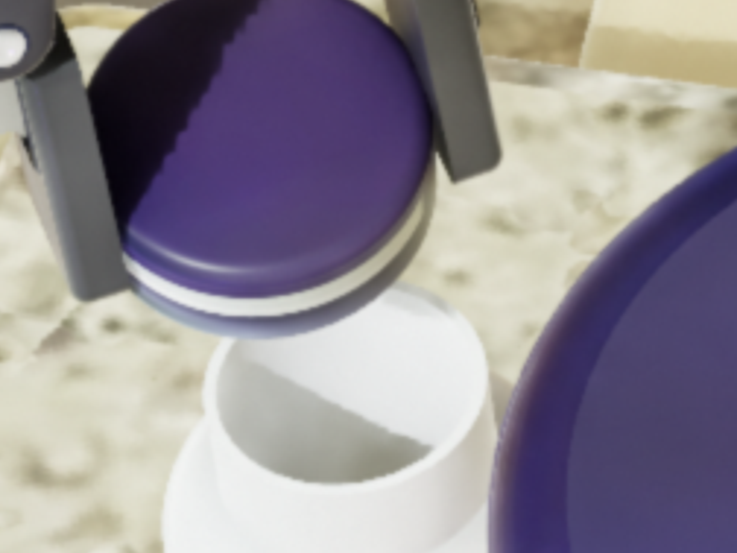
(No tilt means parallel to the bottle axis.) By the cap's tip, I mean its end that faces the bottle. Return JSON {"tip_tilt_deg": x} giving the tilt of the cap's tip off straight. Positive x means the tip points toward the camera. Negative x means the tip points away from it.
{"tip_tilt_deg": -14}
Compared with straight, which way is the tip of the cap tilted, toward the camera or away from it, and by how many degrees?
Away from the camera, 14°
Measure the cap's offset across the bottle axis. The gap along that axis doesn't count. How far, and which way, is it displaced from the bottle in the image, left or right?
5.3 mm left
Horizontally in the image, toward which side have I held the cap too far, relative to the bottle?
The left.
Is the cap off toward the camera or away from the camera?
away from the camera
